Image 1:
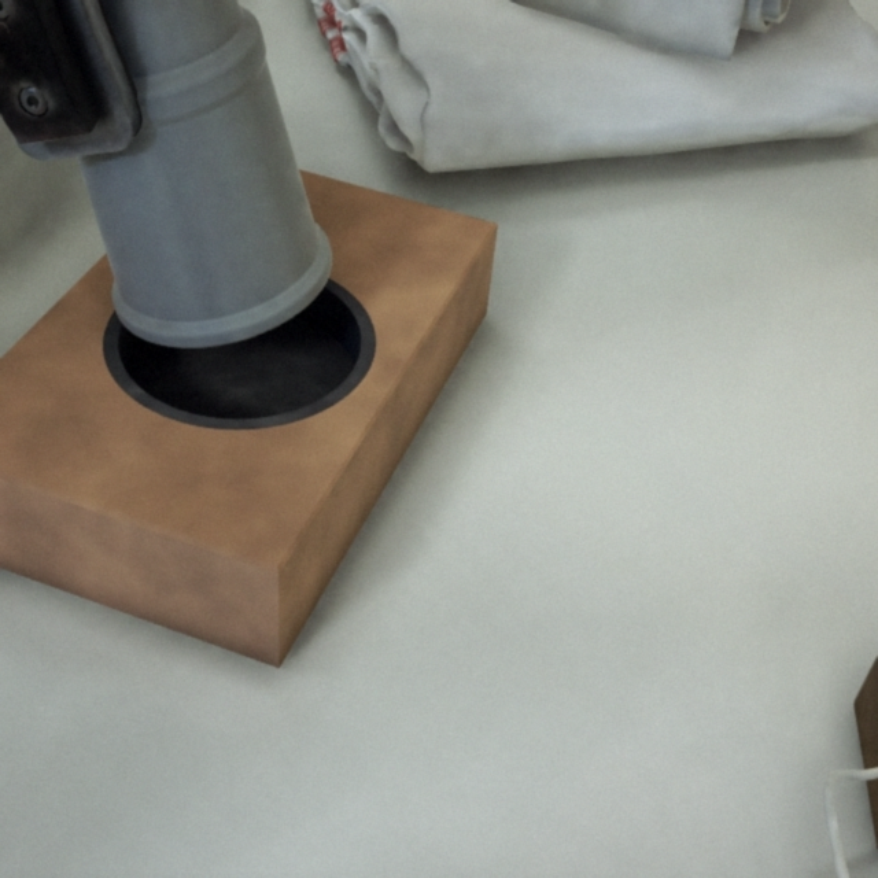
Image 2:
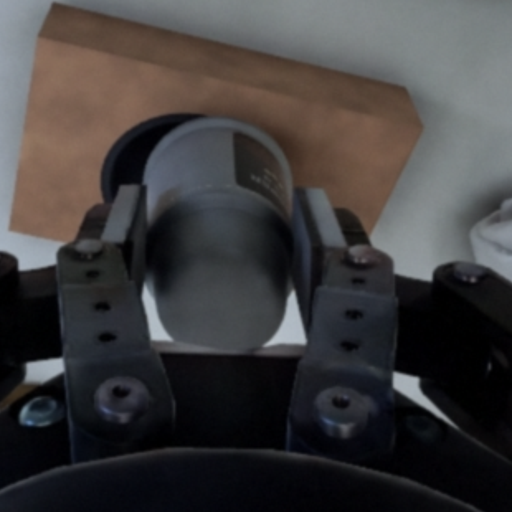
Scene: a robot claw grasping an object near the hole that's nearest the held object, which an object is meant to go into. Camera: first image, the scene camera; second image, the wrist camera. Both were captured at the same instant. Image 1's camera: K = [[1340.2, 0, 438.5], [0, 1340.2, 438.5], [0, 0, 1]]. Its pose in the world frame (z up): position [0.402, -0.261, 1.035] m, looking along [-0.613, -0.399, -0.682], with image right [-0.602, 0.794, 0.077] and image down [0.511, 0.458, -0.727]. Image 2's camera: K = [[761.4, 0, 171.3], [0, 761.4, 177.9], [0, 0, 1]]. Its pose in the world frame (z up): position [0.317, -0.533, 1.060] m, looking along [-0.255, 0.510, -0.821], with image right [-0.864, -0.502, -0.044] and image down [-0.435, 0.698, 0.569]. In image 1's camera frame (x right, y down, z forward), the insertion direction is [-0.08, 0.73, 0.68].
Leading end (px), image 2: (217, 185)
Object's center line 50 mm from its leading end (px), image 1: (154, 53)
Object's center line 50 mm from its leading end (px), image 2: (219, 262)
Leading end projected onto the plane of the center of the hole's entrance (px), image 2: (216, 174)
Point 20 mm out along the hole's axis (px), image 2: (183, 226)

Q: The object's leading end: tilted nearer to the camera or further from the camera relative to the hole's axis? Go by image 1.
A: Nearer
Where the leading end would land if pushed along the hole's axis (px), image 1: (225, 305)
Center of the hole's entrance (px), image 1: (241, 337)
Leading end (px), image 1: (225, 281)
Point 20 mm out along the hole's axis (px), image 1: (238, 256)
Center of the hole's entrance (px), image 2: (185, 187)

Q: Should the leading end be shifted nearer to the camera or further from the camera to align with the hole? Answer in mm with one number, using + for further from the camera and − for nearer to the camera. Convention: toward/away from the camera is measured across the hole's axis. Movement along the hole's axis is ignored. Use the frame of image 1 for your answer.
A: -11

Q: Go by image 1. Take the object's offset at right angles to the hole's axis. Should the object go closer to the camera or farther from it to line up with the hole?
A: Closer

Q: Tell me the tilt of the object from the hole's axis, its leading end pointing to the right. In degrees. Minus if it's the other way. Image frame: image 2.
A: 0

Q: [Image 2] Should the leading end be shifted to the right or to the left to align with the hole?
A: Left
